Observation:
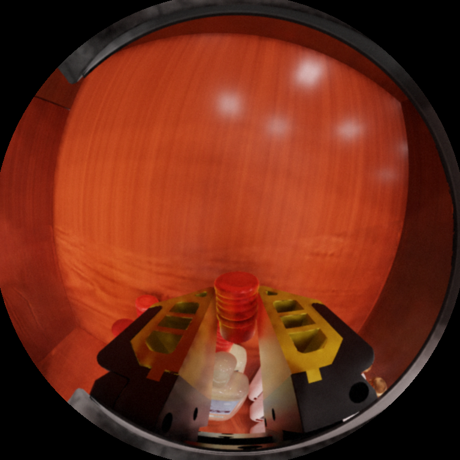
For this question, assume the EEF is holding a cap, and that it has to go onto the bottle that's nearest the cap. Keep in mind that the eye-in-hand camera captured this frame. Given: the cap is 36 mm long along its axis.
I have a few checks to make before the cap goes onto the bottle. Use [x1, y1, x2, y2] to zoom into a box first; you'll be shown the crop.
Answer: [170, 270, 310, 410]
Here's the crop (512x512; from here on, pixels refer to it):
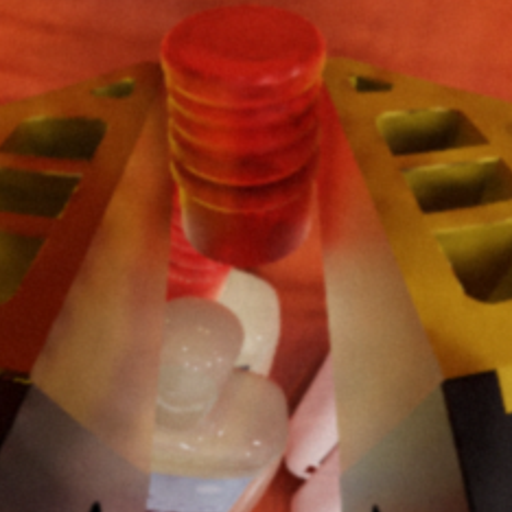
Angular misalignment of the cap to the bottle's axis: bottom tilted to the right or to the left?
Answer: right
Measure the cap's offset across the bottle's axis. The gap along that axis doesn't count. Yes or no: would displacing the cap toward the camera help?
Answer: Yes
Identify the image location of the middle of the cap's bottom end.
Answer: [246, 223]
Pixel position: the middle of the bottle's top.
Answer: [197, 331]
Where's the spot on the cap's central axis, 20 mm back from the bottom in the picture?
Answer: [245, 132]
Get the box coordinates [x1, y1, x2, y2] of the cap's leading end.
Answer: [183, 184, 310, 269]
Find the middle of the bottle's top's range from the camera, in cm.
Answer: 12.7 cm
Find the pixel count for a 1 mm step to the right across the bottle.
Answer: 5.2
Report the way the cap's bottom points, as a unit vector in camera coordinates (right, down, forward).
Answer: [0.04, 0.98, 0.18]
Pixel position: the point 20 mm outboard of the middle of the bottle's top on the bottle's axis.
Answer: [214, 274]
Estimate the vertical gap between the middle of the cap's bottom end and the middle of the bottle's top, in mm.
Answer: 31.9
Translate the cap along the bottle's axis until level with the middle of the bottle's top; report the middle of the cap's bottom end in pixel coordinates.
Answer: [214, 323]
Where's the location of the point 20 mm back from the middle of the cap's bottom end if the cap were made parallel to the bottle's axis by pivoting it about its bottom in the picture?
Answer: [272, 134]
